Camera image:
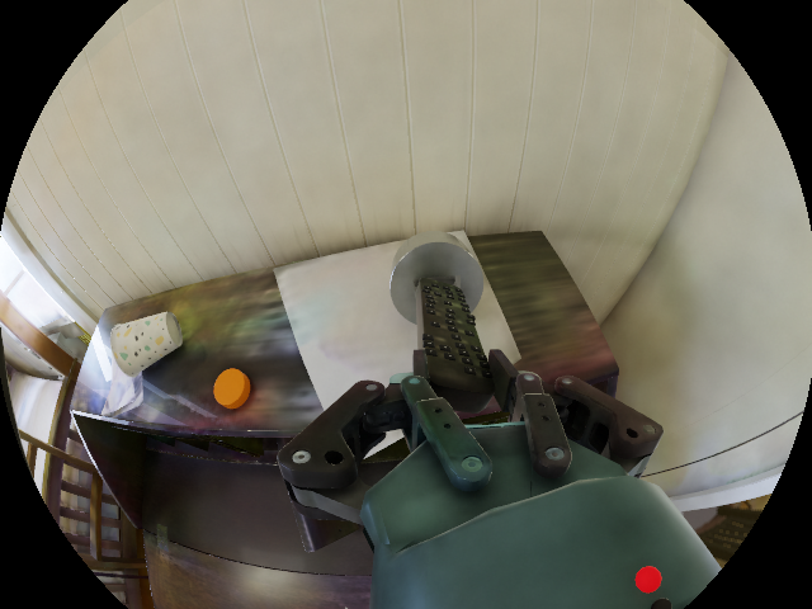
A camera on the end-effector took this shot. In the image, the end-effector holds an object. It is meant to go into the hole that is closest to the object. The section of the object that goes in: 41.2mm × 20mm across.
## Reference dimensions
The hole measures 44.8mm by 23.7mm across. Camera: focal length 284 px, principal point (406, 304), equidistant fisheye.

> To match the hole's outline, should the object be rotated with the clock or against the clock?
against
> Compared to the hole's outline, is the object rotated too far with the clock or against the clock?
with
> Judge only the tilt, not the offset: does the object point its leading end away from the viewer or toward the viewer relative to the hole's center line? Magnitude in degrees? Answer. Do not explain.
away, 1 degree
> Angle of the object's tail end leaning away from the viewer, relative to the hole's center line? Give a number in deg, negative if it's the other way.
-1
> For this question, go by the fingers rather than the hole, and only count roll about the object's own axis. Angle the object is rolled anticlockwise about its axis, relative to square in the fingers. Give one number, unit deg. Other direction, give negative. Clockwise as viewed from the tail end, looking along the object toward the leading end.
-14
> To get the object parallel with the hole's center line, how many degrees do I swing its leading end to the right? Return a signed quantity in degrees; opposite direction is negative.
-1
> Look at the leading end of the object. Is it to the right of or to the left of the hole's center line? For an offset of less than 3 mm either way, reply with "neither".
neither
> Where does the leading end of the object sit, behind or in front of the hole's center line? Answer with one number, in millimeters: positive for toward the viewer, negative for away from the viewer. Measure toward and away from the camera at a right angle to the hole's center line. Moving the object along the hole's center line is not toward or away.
0
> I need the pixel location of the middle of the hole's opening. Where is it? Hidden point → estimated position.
(437, 288)
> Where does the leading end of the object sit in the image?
(437, 289)
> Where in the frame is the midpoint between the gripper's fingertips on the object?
(455, 363)
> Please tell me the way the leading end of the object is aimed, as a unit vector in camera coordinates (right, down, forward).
[0.02, -0.46, 0.89]
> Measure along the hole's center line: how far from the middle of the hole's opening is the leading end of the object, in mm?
Unclear at this size: about 0 to 13 mm. A closer look would help.
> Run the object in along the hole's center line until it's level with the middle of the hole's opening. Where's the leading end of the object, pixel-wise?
(437, 288)
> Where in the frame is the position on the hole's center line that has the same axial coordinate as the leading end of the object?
(437, 289)
